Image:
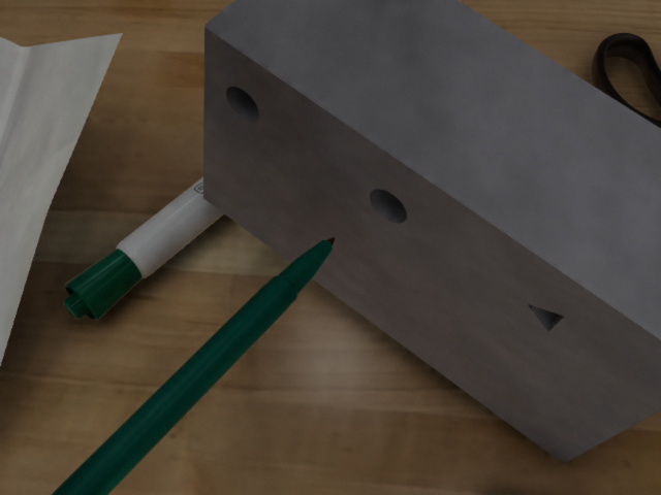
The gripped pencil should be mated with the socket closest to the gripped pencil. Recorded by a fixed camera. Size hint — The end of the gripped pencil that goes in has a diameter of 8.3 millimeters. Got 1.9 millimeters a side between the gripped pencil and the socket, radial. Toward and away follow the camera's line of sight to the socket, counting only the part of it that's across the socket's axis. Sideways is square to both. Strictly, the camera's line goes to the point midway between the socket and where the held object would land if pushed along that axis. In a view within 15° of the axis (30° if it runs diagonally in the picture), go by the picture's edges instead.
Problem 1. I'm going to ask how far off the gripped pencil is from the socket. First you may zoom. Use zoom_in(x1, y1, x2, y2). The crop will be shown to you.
zoom_in(220, 110, 460, 350)
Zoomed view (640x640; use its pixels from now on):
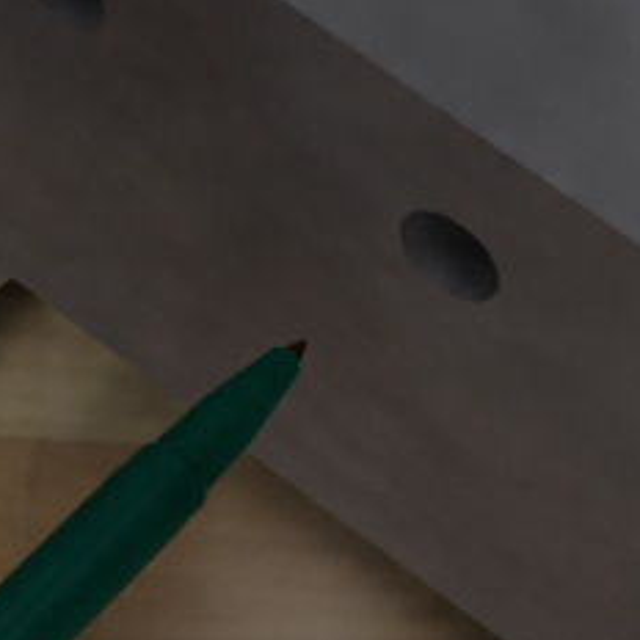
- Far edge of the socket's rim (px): (427, 280)
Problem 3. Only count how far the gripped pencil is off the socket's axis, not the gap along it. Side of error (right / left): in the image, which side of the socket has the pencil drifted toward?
Left
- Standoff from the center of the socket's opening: 0.017 m
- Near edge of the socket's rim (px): (470, 232)
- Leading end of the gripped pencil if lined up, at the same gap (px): (351, 370)
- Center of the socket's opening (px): (448, 256)
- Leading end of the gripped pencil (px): (305, 341)
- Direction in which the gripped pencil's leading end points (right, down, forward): [0.58, -0.59, 0.55]
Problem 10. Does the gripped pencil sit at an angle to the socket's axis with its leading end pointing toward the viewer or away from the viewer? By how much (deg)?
Away, 6°
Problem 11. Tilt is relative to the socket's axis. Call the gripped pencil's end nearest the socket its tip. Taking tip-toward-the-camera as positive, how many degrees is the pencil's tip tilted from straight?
-6 degrees
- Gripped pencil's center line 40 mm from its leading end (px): (44, 605)
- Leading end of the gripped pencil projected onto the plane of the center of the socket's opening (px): (403, 229)
